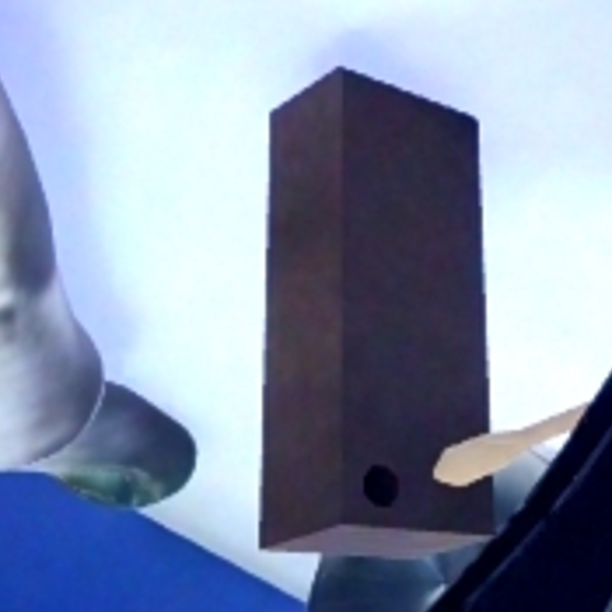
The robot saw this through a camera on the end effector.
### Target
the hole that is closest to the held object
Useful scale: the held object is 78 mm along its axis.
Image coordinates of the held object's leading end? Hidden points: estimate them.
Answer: (438, 473)
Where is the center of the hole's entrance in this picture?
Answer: (381, 486)
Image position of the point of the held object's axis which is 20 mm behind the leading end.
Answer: (548, 428)
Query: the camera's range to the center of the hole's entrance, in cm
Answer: 18.0 cm
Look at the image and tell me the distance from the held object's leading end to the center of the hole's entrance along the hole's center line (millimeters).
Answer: 14.1 mm
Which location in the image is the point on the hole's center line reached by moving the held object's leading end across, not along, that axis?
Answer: (448, 464)
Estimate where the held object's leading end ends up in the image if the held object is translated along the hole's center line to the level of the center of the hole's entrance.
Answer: (370, 495)
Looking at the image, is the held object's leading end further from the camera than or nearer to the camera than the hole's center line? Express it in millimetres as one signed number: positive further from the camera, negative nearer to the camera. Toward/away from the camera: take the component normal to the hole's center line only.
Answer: -2.1
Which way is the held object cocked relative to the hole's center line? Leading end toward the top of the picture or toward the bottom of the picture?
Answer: Down
